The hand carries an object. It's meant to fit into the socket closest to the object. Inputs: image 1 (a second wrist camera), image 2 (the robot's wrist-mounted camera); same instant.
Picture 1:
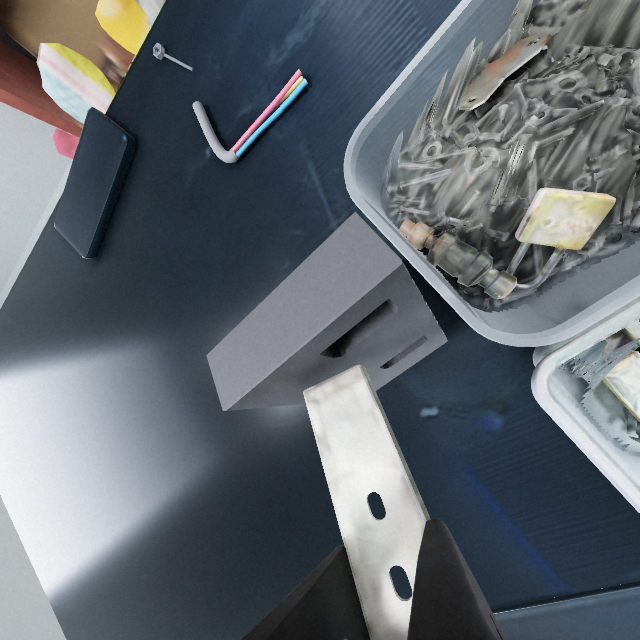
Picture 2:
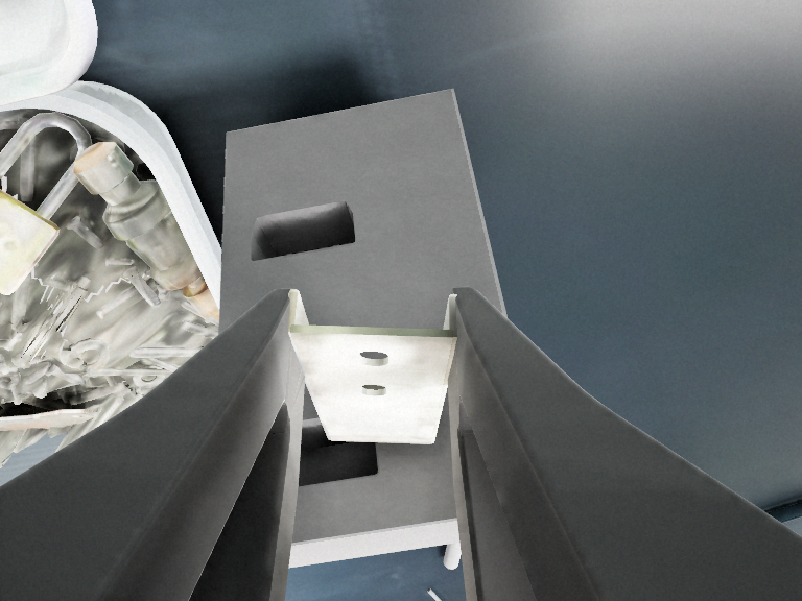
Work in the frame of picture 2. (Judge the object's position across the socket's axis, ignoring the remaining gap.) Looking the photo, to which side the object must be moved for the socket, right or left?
Left
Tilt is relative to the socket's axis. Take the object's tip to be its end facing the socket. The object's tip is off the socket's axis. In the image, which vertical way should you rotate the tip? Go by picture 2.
Down
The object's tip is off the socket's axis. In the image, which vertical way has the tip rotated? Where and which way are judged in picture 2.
Up
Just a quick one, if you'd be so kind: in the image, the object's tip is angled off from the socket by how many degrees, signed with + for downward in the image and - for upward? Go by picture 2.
-6°
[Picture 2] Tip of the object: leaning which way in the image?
Left
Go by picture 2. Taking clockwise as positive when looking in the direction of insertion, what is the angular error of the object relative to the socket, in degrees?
9°
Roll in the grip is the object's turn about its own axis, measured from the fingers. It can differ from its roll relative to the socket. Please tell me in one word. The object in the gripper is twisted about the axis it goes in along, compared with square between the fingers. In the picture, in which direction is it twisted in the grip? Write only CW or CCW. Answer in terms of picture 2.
CW
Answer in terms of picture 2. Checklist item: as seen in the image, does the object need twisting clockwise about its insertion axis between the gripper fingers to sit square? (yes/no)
No
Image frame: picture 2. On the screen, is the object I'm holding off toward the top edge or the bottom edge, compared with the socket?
top
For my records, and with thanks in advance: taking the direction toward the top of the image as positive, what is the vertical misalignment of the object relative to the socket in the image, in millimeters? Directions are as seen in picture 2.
+2.7 mm
